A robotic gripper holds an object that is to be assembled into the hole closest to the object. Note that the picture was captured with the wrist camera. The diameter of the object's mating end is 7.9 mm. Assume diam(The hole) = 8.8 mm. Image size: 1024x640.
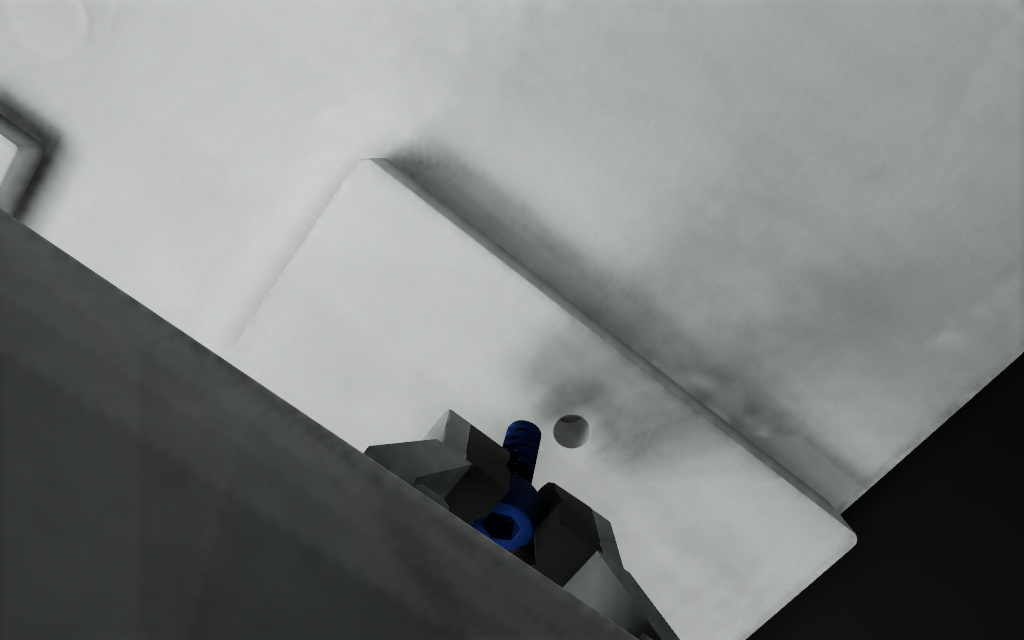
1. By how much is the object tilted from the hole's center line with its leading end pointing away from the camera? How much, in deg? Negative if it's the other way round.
-11

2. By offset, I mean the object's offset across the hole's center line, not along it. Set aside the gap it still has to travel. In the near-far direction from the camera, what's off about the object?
It's too near the camera.

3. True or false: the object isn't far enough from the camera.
True

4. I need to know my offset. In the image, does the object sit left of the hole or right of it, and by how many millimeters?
Left of it, 11.1 mm

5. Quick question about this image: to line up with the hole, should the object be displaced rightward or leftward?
It should be displaced rightward.

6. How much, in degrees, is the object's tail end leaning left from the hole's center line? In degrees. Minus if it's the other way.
8

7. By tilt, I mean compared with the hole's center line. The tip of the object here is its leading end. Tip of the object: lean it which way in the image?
Left
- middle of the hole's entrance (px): (572, 431)
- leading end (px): (524, 432)
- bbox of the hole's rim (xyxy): [553, 415, 590, 448]
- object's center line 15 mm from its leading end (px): (512, 478)
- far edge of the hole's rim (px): (572, 448)
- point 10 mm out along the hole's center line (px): (574, 452)
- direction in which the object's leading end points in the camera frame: [0.17, -0.46, 0.87]
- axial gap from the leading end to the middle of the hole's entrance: 7.9 mm
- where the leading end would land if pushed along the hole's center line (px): (525, 417)
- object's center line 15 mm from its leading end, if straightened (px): (522, 467)
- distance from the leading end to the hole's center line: 11.9 mm
